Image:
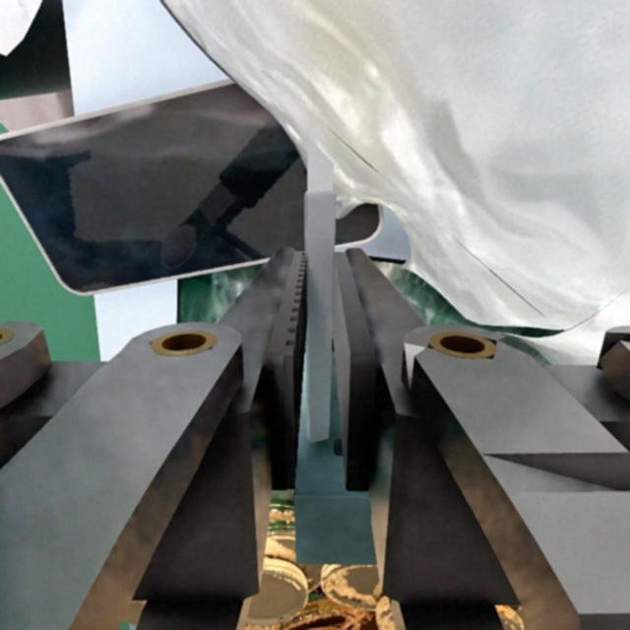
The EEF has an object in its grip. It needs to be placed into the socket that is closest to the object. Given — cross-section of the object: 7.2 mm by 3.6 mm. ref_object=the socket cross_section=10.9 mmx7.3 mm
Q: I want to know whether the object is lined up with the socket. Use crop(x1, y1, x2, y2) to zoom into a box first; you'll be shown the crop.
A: crop(230, 330, 380, 480)
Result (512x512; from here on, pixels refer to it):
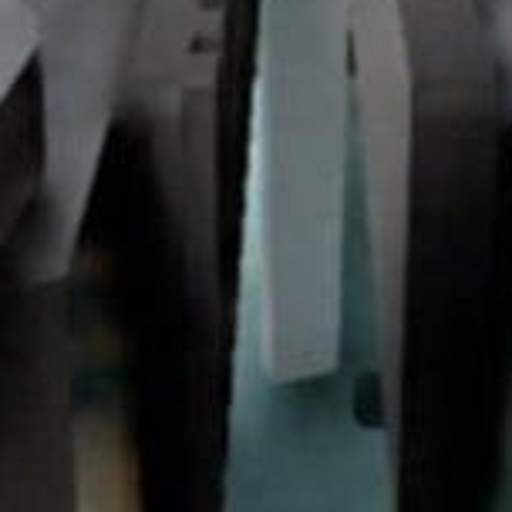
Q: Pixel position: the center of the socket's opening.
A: (407, 400)
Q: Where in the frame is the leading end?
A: (300, 367)
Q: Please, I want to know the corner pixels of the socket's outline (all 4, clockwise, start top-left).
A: (351, 371), (459, 372), (466, 430), (353, 429)
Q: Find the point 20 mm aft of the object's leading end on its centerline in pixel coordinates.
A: (301, 217)
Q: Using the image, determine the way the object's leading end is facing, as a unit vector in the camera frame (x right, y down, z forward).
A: [0.00, 0.84, 0.54]
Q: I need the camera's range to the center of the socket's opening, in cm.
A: 15.0 cm
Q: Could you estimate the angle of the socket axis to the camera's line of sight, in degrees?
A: 41
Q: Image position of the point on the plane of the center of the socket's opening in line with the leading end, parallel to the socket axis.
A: (299, 390)
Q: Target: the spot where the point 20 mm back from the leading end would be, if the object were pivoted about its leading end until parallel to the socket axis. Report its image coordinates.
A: (302, 214)
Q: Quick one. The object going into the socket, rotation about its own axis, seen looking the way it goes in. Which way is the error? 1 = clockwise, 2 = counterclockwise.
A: 2
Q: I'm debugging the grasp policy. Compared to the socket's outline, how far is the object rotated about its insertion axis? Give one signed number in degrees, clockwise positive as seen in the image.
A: -17°
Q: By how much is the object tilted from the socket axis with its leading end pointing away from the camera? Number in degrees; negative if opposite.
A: 1
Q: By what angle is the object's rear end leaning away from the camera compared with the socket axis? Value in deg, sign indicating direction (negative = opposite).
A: -1
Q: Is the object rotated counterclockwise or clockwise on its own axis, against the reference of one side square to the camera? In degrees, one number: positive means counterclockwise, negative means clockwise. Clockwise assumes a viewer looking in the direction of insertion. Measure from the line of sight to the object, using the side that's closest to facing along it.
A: 18
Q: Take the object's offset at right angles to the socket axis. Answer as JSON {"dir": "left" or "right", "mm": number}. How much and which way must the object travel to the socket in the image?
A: {"dir": "right", "mm": 10.7}
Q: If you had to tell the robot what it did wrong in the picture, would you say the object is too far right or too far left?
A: I'd say it's too far left.
